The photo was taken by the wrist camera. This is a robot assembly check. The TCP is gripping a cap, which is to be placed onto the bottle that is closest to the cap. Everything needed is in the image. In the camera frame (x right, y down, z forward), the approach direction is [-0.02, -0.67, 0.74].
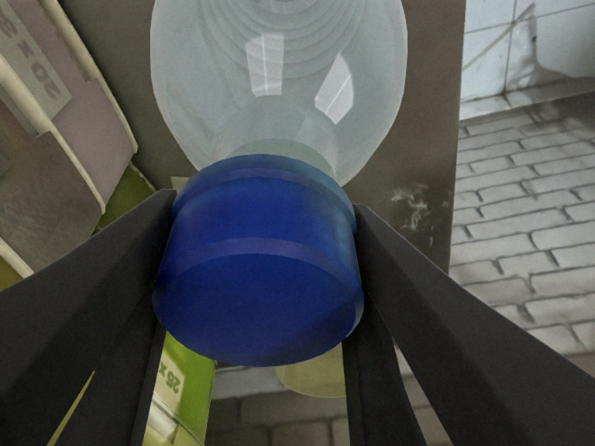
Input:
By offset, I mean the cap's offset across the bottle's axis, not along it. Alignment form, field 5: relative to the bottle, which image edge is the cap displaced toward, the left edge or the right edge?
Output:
Left edge
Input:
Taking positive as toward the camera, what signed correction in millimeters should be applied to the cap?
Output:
+1.7 mm
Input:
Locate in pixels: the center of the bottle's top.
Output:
(276, 192)
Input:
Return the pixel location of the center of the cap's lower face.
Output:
(264, 231)
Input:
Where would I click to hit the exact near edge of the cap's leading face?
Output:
(267, 153)
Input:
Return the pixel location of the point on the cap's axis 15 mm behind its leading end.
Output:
(260, 293)
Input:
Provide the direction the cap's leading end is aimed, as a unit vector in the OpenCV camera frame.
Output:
[-0.02, -0.68, 0.74]
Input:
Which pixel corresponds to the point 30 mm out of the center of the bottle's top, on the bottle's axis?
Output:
(272, 311)
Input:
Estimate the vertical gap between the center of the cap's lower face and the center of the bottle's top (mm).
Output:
10.3
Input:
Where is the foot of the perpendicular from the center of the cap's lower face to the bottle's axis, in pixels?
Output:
(275, 225)
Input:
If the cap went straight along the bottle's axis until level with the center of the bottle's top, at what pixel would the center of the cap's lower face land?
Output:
(266, 198)
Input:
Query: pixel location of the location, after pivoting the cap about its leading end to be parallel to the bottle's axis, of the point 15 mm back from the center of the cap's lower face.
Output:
(260, 293)
